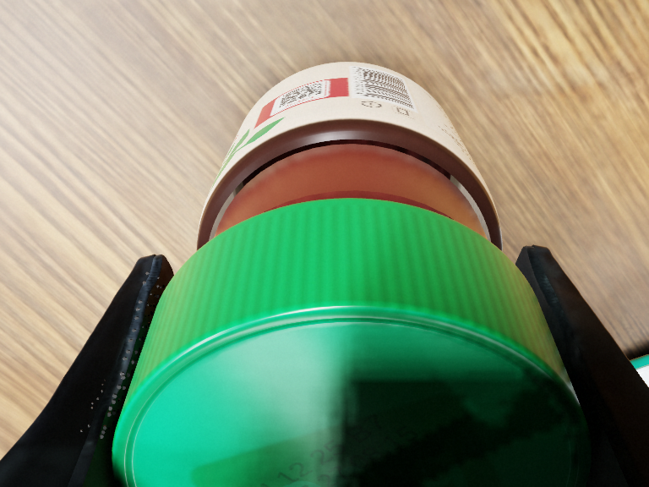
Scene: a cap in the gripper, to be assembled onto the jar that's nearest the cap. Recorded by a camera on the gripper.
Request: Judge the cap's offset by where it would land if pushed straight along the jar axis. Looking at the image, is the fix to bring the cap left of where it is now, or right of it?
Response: The fix is to bring it right.
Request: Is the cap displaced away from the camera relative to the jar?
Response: Yes
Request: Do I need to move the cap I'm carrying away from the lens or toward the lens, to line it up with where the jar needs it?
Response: I need to move it toward the lens.
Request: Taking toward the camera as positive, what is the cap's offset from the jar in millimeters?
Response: -0.7 mm
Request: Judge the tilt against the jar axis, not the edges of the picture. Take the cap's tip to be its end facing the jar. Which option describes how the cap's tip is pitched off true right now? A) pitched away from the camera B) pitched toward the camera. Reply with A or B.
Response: B
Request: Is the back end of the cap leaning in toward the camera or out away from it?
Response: away
